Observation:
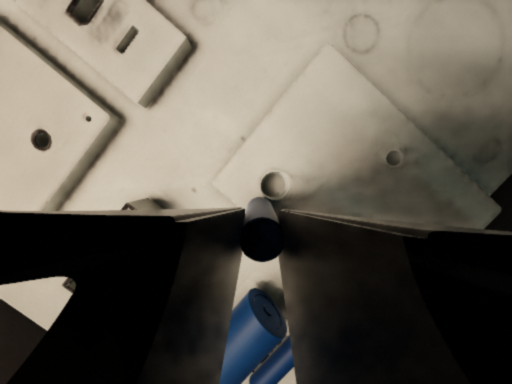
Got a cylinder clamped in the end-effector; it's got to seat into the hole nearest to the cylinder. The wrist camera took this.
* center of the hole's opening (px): (274, 185)
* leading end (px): (259, 209)
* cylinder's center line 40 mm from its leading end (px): (261, 231)
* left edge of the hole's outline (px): (260, 185)
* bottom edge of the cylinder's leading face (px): (259, 221)
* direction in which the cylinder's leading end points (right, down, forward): [0.00, -0.11, 0.99]
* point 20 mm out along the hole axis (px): (279, 188)

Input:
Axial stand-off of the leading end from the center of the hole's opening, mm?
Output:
Can't tell exactly from nearly end-on: roughly 0 to 3 mm. A side view would help.
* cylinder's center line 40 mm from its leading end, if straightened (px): (262, 230)
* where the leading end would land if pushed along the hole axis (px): (259, 208)

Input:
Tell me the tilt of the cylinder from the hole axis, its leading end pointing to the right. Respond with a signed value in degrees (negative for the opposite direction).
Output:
1

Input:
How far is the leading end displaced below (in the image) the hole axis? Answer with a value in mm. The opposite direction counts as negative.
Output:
14.3

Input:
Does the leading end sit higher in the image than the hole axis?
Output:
no
